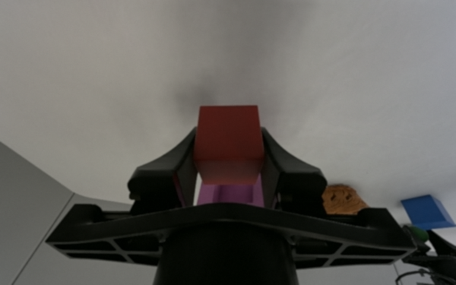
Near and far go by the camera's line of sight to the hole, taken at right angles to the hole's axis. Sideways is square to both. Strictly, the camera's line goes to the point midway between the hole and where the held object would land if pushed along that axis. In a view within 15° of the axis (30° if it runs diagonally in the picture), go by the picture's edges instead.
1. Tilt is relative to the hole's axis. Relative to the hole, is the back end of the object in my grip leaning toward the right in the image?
Yes
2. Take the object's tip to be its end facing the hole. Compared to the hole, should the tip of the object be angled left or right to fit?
Right.
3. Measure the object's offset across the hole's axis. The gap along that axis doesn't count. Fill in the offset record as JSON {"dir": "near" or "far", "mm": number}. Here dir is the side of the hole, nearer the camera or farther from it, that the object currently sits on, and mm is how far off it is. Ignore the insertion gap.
{"dir": "near", "mm": 8}
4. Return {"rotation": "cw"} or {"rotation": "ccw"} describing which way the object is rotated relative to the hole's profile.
{"rotation": "ccw"}
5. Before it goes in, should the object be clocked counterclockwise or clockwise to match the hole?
clockwise
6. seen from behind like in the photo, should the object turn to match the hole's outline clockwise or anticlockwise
clockwise
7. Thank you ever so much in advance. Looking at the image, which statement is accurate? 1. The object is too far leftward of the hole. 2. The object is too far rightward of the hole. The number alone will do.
2
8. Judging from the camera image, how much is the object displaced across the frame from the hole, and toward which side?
6 mm toward the right
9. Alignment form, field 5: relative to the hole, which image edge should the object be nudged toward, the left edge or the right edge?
Left edge
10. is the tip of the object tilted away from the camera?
yes
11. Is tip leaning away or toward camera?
away
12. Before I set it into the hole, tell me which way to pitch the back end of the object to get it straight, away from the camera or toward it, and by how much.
Away from the camera by 11.3°
